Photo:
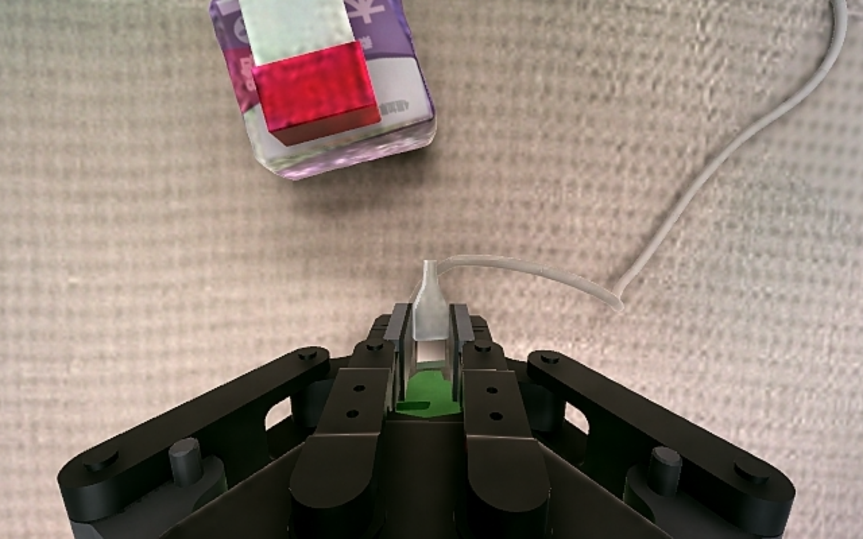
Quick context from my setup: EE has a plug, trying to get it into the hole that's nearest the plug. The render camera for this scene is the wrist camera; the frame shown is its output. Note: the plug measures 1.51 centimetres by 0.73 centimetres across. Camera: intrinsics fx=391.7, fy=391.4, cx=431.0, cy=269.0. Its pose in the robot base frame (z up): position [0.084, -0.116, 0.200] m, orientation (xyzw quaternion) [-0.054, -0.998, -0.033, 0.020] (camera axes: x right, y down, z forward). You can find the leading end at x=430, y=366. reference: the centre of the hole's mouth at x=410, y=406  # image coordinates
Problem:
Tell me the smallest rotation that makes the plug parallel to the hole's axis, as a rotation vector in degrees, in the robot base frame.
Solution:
[1, 0, 6]
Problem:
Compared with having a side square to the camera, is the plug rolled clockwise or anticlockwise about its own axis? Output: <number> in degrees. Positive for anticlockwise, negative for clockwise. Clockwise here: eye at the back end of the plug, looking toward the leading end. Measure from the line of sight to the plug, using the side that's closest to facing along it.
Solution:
13
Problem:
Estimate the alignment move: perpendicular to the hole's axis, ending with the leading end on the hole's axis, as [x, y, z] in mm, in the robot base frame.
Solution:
[9.7, 0.0, 1.4]
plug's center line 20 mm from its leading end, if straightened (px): x=425, y=319
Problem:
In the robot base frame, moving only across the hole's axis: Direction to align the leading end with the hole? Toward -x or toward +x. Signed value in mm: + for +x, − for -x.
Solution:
10
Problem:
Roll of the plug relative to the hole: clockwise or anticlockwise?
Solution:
anticlockwise
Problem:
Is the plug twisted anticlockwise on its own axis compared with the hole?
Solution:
yes
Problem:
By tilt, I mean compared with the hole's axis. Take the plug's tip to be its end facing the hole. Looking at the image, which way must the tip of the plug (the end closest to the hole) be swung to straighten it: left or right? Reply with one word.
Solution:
right
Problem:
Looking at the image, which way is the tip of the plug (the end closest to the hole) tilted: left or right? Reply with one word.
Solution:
left
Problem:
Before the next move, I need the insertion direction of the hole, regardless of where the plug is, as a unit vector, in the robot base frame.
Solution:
[0.00, 1.00, 0.00]
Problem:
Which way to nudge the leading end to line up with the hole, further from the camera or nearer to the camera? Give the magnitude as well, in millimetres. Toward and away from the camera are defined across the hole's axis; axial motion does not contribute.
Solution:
1 mm nearer
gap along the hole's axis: 15 mm
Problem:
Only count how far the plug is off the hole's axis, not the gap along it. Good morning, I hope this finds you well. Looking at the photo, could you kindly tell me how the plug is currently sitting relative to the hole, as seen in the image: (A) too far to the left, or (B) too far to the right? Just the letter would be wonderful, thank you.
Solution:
B
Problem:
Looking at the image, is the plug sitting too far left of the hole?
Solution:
No
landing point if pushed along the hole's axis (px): x=434, y=401
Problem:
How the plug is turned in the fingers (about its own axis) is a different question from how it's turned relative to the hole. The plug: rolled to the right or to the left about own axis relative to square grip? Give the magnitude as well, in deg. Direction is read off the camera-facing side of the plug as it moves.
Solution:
14 degrees right
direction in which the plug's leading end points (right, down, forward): [0.00, 1.00, 0.08]
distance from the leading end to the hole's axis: 10 mm
